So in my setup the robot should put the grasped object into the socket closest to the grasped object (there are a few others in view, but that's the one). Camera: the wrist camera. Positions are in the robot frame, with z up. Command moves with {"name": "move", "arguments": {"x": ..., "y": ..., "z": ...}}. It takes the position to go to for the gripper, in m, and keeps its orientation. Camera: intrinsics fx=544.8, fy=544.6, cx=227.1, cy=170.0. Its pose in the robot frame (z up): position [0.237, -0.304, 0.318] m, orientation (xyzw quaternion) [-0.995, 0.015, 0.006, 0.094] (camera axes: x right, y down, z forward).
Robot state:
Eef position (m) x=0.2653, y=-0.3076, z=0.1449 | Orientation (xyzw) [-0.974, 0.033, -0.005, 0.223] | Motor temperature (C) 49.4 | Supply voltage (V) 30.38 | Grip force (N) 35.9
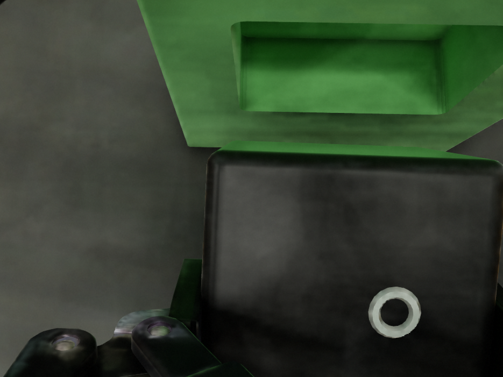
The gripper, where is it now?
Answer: x=0.2653, y=-0.3076, z=0.1449

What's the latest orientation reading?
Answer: [-0.974, 0.033, -0.005, 0.223]

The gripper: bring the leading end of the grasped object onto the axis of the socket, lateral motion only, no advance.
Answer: {"name": "move", "arguments": {"x": 0.2709, "y": -0.3079, "z": 0.1499}}
